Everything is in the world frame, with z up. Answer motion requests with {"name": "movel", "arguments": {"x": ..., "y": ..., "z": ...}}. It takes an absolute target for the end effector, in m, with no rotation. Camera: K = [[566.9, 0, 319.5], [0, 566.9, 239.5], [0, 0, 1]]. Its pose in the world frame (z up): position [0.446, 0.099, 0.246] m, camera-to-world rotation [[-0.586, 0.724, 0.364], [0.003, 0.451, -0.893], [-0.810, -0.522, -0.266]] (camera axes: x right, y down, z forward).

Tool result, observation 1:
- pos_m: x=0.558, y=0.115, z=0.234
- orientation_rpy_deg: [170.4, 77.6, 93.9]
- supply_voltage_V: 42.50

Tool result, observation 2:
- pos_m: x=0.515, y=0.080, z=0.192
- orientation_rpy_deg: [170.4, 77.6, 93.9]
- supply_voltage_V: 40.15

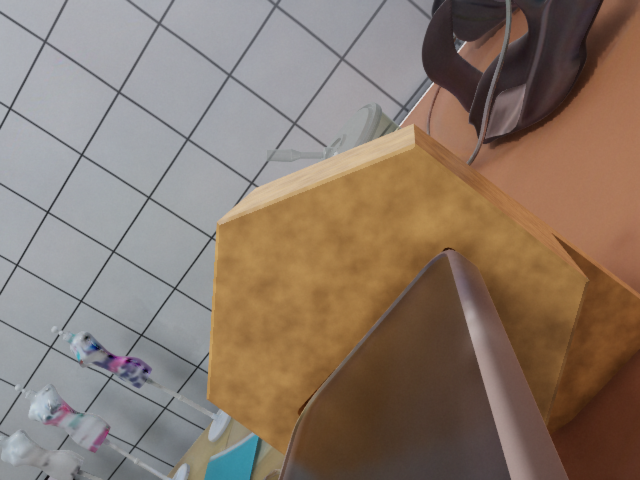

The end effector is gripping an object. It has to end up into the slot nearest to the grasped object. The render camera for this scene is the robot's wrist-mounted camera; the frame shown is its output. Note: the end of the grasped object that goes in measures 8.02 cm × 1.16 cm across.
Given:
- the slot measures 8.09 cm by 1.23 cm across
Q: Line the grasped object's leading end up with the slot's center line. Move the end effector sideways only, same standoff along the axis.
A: {"name": "movel", "arguments": {"x": 0.518, "y": 0.081, "z": 0.190}}

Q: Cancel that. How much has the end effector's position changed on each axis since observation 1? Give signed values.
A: x=-0.043, y=-0.035, z=-0.042

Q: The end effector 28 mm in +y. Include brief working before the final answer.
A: Now at x=0.515, y=0.080, z=0.192
Move by x=0.000, y=0.028, z=0.000
x: 0.515 + 0.000 = 0.515
y: 0.080 + 0.028 = 0.108
z: 0.192 + 0.000 = 0.192
So: {"name": "movel", "arguments": {"x": 0.515, "y": 0.108, "z": 0.192}}
